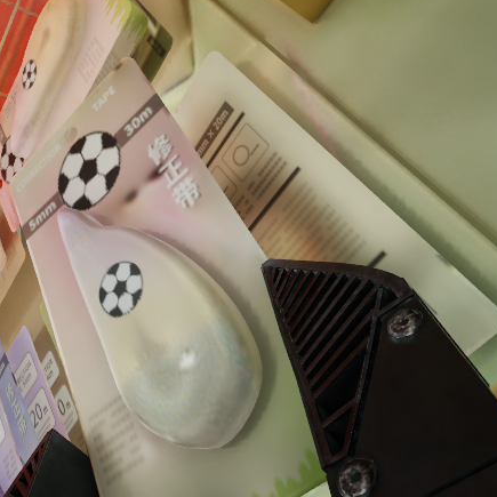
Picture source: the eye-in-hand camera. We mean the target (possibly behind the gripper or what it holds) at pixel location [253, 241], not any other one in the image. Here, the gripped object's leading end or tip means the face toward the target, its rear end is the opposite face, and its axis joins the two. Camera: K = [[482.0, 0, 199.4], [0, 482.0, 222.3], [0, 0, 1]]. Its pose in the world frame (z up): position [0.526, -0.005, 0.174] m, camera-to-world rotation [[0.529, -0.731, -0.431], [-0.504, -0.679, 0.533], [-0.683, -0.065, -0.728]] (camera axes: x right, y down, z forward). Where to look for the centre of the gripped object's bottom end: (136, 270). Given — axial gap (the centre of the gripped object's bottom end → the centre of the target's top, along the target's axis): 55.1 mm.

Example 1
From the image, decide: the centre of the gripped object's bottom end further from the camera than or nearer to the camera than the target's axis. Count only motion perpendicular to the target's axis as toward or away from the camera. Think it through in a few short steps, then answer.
Leading end at (136, 270), target at (253, 241)
Gap along the axis ≈ 55.1 mm
Pushed straight on, it lands at (238, 269)
Its miss has a component of 15.1 px further from the camera
Scale that way ≈ 1.91 px/mm
Offset = 15.1 / 1.91 = 7.9 mm
Final answer: Further
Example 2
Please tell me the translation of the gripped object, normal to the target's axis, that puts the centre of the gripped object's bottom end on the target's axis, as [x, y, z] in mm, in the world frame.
[14.0, 2.6, 0.0]
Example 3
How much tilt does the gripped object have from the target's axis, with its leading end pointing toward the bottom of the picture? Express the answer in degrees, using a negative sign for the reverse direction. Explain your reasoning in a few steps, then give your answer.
Leading end at (136, 270)
10 mm back along its center line: (116, 263)
If it were straight, that would be at (112, 270)
The difference has a component of 7.4 px toward the top of the picture
At about 3.13 px/mm, that's 7.4 / 3.13 = 2.4 mm
Its rear end leans asin(2.4 / 10) = 14° that way, so its leading end points toward the bottom of the picture
Final answer: 14
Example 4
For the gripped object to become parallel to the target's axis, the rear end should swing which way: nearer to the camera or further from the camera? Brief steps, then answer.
Leading end at (136, 270)
10 mm back along its center line: (116, 263)
If it were straight, that would be at (112, 270)
The difference has a component of 3.4 px nearer to the camera
At about 1.9 px/mm, that's 3.4 / 1.9 = 1.8 mm
Its rear end leans asin(1.8 / 10) = 10° that way, so its leading end points further from the camera
Final answer: Further
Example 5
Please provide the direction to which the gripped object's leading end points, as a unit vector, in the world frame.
[-0.29, -0.04, -0.96]
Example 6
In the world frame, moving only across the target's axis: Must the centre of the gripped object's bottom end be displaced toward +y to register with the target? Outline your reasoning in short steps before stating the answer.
Move toward the bottom of the picture ≈ -11.8 mm, along [-0.71, -0.70, 0.00]
Move further from the camera ≈ -7.9 mm, along [-0.70, 0.71, 0.00]
y: -11.8 × -0.7 + -7.9 × 0.71 = 2.7 mm
Final answer: Yes
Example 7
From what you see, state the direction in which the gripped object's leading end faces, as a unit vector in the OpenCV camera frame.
[0.52, 0.30, 0.80]
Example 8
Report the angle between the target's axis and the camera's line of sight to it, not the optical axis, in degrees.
37
